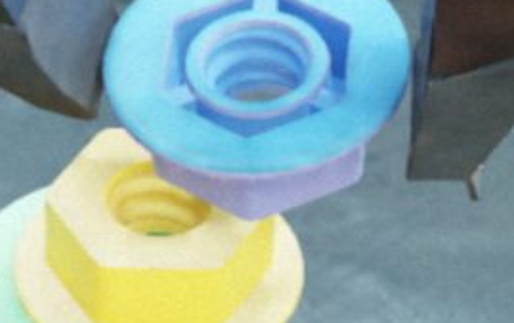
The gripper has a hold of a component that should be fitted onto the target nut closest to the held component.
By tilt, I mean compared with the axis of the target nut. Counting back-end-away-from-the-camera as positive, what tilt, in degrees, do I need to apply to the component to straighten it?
5 degrees
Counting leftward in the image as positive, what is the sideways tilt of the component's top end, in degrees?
5°
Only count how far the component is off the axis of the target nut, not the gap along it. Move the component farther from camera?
No
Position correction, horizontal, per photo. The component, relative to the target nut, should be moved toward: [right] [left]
Left
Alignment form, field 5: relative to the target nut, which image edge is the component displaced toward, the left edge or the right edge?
Right edge
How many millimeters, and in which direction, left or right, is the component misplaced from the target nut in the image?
11 mm, right
